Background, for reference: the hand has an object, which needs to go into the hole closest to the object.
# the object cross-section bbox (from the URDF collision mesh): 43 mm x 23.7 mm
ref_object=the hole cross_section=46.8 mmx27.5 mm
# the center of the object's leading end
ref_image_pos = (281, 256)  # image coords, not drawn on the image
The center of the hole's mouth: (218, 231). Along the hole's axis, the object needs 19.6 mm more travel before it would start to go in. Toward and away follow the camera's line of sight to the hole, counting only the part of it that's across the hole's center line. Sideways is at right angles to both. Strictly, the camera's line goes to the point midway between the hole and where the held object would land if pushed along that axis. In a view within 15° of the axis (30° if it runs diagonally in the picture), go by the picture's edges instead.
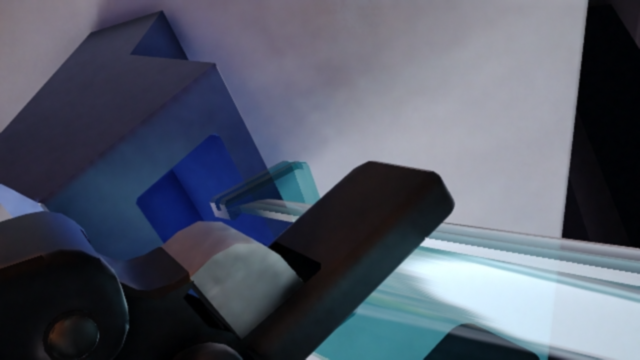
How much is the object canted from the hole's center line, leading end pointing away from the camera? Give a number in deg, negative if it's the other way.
14

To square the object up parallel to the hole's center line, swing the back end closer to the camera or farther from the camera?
farther

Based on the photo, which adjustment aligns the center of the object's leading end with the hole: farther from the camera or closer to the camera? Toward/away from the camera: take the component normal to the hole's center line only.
closer

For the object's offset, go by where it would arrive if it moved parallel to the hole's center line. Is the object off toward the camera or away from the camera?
away from the camera

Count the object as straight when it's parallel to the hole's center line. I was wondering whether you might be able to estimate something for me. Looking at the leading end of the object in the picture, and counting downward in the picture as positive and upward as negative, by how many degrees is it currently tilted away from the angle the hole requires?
+3°

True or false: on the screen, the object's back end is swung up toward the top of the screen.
True

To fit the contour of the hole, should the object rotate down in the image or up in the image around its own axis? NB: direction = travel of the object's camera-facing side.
down

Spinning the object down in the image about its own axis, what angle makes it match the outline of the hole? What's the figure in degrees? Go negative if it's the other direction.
14
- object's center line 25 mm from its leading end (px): (343, 273)
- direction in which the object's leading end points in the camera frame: [-0.58, -0.04, 0.81]
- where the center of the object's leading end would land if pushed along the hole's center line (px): (231, 236)
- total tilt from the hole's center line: 15°
